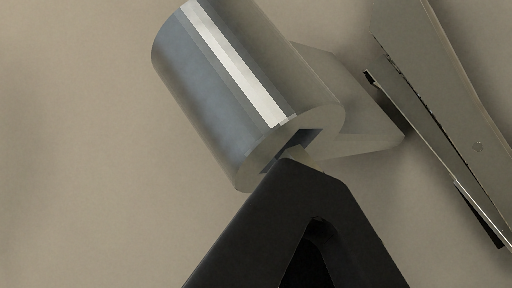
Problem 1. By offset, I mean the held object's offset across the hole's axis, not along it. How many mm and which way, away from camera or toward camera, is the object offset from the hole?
3.4 mm toward the camera.

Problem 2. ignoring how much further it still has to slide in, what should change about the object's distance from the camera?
make it farther

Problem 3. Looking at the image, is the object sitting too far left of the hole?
Yes

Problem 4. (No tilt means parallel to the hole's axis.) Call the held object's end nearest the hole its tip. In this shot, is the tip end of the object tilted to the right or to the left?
It's tilted to the left.

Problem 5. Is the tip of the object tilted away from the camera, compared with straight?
No
